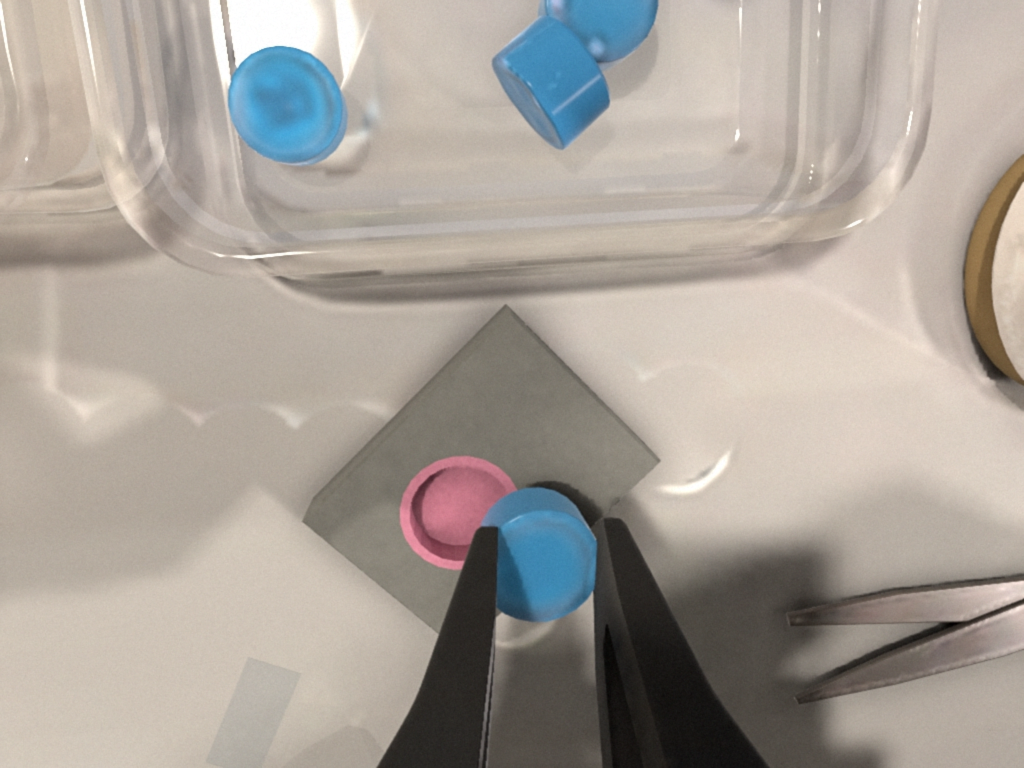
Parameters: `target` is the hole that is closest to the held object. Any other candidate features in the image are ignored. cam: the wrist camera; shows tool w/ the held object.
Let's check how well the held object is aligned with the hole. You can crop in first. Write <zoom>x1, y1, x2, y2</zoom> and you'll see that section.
<zoom>220, 340, 610, 730</zoom>
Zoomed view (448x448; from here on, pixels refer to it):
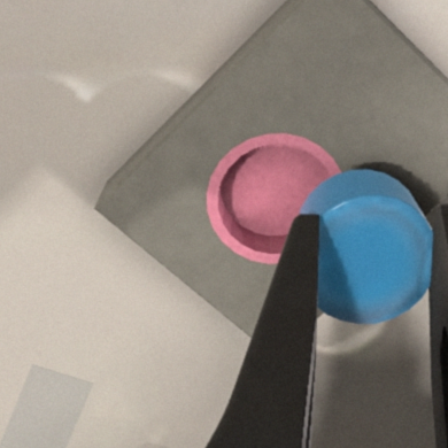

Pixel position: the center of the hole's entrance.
(277, 199)

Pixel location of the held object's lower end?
(358, 226)

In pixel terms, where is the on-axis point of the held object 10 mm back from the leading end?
(367, 257)

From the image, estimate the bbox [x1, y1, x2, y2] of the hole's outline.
[217, 144, 335, 254]

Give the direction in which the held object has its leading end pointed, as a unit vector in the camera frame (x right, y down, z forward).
[-0.11, -0.21, 0.97]

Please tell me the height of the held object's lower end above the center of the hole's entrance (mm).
15.1

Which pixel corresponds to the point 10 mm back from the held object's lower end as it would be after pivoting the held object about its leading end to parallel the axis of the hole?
(366, 258)

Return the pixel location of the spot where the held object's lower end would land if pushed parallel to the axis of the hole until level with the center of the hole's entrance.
(347, 188)

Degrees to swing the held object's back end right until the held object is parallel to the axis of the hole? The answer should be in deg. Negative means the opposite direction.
-1
